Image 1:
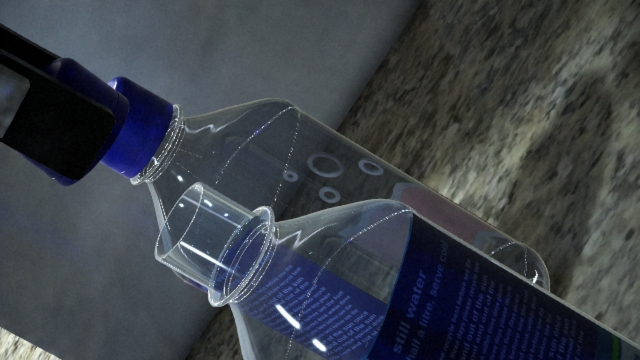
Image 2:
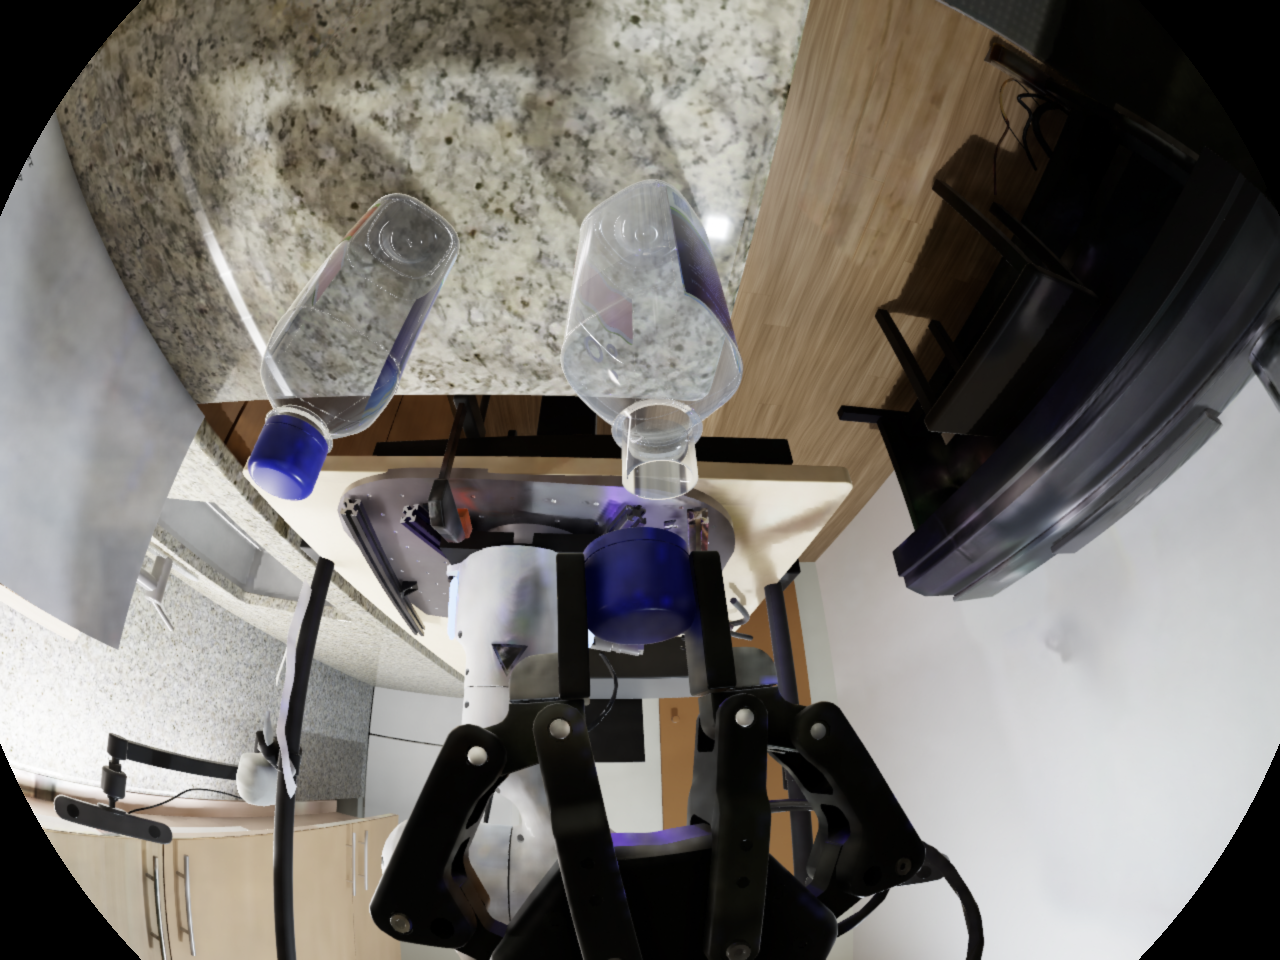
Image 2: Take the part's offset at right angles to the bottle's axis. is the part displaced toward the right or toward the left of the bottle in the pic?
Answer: toward the left

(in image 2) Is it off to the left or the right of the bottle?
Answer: left

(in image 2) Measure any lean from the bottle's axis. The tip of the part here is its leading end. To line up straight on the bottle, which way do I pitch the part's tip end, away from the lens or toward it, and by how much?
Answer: Toward the lens, 7°

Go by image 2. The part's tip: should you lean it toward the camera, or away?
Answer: toward

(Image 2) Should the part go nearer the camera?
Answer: No

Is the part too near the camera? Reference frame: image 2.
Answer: Yes

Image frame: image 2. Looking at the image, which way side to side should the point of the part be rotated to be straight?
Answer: Right
